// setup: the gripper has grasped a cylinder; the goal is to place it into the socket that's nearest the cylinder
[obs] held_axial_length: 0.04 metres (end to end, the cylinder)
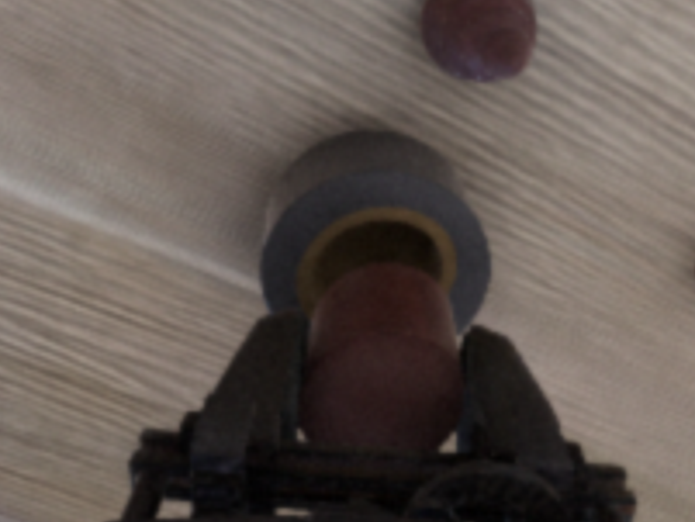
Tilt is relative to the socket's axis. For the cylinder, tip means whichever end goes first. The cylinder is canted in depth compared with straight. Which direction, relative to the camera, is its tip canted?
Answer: Away from the camera
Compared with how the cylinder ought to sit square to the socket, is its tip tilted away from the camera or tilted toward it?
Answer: Away from the camera
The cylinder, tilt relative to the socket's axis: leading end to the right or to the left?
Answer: right
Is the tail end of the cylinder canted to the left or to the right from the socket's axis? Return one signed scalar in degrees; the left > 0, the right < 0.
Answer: 3.6
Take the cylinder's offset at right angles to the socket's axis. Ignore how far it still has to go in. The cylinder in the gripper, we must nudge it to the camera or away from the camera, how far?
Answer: To the camera, 5 mm.
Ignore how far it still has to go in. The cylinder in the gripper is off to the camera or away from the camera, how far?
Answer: Away from the camera, 5 mm.
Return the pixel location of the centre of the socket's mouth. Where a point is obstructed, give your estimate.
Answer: [376, 277]
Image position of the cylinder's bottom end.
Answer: [381, 324]
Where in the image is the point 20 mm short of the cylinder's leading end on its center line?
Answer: [381, 361]
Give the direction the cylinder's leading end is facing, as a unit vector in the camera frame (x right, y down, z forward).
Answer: [0.05, -0.31, 0.95]
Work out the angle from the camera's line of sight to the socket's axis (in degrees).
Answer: 31.6
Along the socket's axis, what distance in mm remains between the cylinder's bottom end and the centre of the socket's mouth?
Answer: 18 mm
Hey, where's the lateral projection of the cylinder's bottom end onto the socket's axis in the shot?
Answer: [380, 310]
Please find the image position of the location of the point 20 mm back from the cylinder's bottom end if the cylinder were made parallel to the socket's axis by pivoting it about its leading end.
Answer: [387, 369]
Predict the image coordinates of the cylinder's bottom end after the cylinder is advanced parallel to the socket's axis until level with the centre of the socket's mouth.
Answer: [376, 289]
